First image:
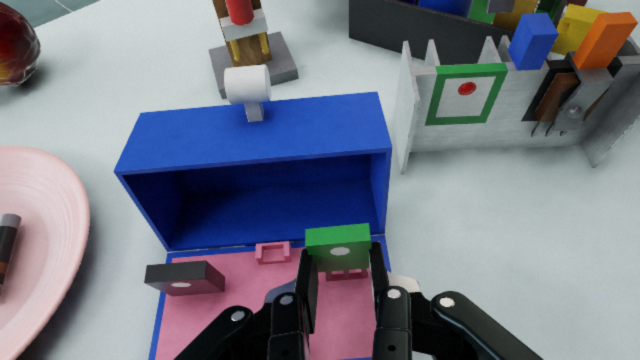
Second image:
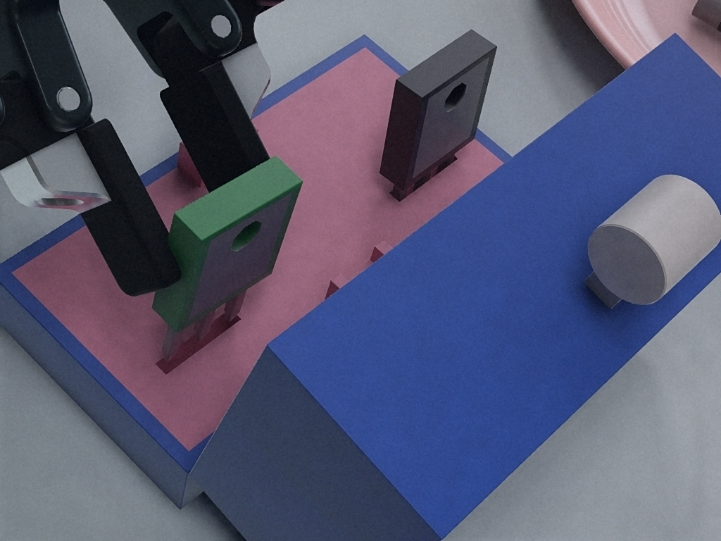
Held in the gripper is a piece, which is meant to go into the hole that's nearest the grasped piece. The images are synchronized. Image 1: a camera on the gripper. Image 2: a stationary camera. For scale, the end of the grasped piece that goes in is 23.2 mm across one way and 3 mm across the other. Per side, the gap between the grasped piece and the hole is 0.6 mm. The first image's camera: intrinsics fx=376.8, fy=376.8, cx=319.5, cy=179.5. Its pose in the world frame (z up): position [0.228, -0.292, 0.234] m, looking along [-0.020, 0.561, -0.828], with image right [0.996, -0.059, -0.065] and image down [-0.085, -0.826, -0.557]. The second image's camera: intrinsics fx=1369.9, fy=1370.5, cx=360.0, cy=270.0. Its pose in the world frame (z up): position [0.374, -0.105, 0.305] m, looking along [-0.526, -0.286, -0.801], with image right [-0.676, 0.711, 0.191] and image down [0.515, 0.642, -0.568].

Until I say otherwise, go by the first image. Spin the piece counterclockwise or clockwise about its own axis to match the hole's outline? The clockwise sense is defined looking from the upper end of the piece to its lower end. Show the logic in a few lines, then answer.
Across its lower end, its midline runs from (328, 277) to (366, 274)
Matched to the hole, that would run from (328, 277) to (366, 273)
So it's rolled about 2° clockwise
So: counterclockwise
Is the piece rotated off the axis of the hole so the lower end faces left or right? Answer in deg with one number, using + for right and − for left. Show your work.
Lower end at (347, 275)
50 mm back along its center line: (338, 238)
If it were straight, that would be at (346, 238)
The difference has a component of 8.7 px left
At about 2.13 px/mm, that's 8.7 / 2.13 = 4.1 mm
Its upper end leans asin(4.1 / 50) = 5° that way, so its lower end points right
So: 5
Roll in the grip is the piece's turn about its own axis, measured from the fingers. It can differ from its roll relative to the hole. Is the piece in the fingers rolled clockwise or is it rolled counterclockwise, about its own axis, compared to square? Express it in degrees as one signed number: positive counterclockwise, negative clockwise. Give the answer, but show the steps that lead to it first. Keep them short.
Across its lower end, its midline runs from (328, 277) to (366, 274)
Square in the fingers, that would run from (328, 276) to (366, 274)
So it's rolled about 1° counterclockwise
So: 1
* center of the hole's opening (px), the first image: (347, 276)
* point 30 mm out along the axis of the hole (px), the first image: (346, 256)
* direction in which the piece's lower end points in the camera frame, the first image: [0.15, 0.56, 0.82]
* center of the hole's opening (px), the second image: (198, 341)
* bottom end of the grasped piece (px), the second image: (198, 338)
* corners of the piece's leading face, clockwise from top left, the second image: (162, 358), (229, 315), (234, 320), (167, 363)
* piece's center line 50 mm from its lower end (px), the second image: (236, 208)
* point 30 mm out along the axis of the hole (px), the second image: (211, 271)
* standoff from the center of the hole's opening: 1.4 mm
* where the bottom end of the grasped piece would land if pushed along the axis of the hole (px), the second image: (198, 341)
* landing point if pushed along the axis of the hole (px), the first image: (347, 276)
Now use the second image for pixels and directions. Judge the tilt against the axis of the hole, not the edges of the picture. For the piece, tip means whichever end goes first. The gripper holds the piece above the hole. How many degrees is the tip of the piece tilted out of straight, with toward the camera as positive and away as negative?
+3°
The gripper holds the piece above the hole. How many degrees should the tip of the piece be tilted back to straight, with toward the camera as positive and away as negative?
-3°
